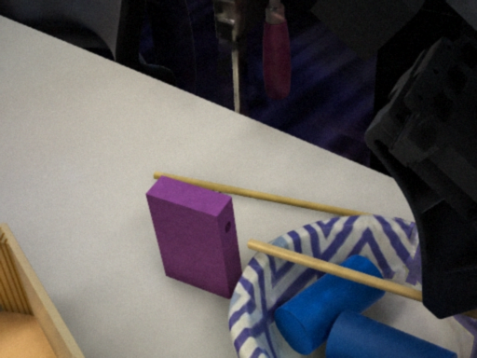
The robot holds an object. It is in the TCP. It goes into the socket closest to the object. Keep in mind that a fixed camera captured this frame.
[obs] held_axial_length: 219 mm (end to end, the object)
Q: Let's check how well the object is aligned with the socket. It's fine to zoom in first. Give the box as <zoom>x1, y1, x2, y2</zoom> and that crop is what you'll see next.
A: <zoom>210, 200, 310, 300</zoom>
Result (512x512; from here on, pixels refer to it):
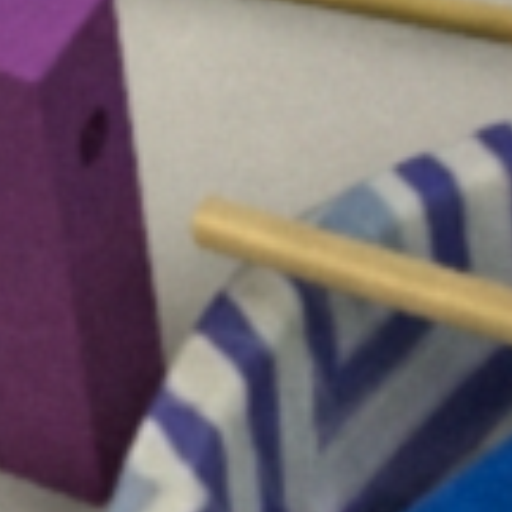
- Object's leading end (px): (201, 219)
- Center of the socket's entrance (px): (93, 137)
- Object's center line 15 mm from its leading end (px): (326, 258)
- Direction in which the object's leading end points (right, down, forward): [-0.89, -0.24, 0.40]
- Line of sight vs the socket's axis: 66°
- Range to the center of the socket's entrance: 39.8 cm
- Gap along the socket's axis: 15.5 mm
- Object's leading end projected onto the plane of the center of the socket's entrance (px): (76, 177)
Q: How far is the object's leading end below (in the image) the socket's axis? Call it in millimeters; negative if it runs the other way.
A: 4.8
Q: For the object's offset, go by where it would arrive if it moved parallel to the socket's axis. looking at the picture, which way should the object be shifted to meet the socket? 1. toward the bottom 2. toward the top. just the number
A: 2
